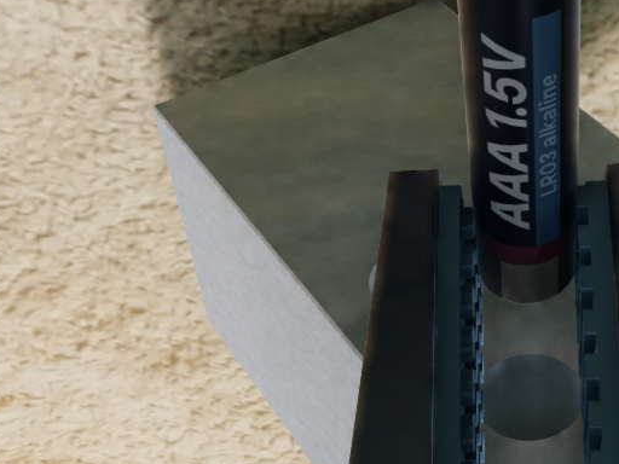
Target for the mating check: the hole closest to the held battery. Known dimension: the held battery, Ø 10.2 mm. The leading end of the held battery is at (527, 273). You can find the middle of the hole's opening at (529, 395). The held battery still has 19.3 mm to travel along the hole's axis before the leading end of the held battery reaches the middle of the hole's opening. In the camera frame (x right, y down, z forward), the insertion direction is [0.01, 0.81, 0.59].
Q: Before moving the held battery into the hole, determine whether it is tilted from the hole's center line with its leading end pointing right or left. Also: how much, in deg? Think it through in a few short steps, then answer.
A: Leading end at (527, 273)
30 mm back along its center line: (521, 58)
If it were straight, that would be at (518, 32)
The difference has a component of 1.5 px right
At about 11.32 px/mm, that's 1.5 / 11.32 = 0.1 mm
Its back end leans asin(0.1 / 30) = 0° that way
=> 0 degrees
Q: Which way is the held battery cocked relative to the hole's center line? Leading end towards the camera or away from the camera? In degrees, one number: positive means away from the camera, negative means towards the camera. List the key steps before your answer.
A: Leading end at (527, 273)
30 mm back along its center line: (521, 58)
If it were straight, that would be at (518, 32)
The difference has a component of 24.0 px towards the camera
At about 6.28 px/mm, that's 24.0 / 6.28 = 3.8 mm
Its back end leans asin(3.8 / 30) = 7° that way, so its leading end points away from the camera
=> +7
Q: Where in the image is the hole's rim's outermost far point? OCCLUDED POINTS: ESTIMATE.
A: (528, 354)
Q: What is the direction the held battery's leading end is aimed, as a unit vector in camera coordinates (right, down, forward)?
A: [0.00, 0.73, 0.68]
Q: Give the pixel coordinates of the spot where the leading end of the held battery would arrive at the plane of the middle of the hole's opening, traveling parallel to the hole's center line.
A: (531, 395)
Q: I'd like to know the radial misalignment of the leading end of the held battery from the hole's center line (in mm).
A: 0.2 mm
